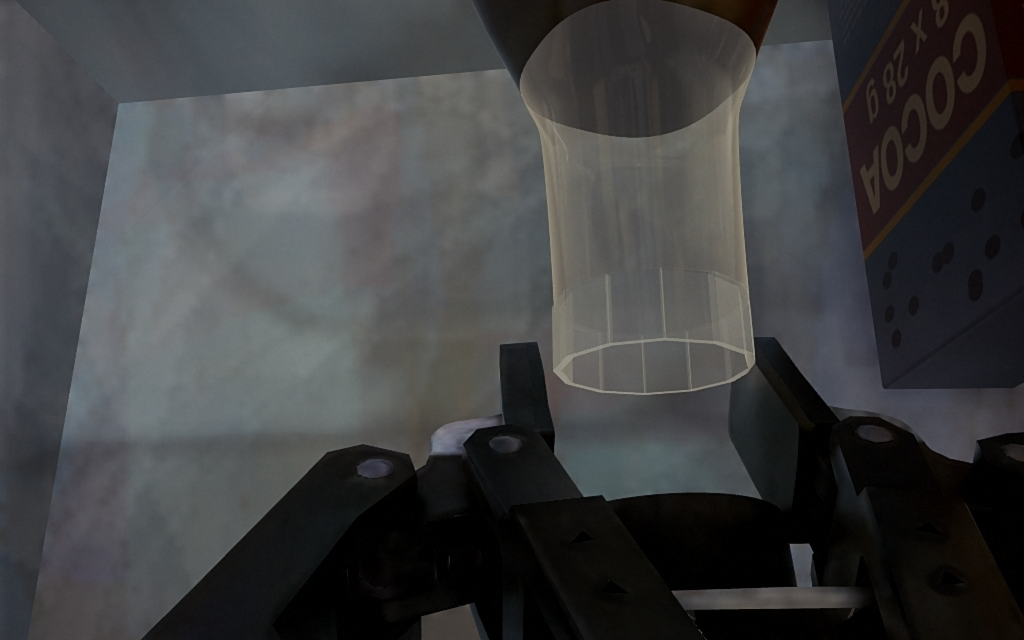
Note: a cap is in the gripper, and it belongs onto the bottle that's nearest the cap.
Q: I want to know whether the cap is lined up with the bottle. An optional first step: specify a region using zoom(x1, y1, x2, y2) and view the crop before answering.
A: zoom(460, 220, 880, 640)
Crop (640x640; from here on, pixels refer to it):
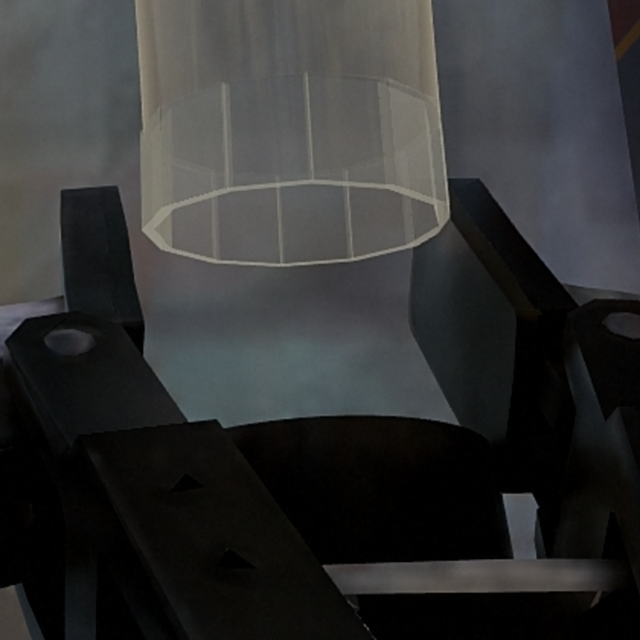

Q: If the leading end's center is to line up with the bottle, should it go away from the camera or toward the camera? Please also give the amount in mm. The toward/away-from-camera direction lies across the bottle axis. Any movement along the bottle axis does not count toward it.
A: toward, 2.3 mm

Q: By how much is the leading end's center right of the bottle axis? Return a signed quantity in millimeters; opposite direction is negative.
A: -0.5

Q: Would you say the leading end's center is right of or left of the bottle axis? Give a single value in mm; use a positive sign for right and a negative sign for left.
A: -0.5

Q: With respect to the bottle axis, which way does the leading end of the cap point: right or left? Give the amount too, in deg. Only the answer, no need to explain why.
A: left, 3 deg

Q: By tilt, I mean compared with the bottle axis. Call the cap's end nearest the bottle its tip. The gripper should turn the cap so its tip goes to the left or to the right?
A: So the tip goes to the right.

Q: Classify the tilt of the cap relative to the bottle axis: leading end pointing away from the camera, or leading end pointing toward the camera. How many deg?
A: away, 8 deg

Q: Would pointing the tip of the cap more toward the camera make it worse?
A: No
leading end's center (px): [303, 467]
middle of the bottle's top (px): [295, 228]
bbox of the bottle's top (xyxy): [142, 181, 451, 266]
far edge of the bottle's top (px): [297, 265]
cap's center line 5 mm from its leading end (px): [309, 513]
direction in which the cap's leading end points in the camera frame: [-0.04, -0.89, 0.46]
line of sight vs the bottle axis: 74 deg

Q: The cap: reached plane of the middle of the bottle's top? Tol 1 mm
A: no
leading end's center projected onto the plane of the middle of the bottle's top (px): [291, 233]
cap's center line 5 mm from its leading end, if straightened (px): [306, 514]
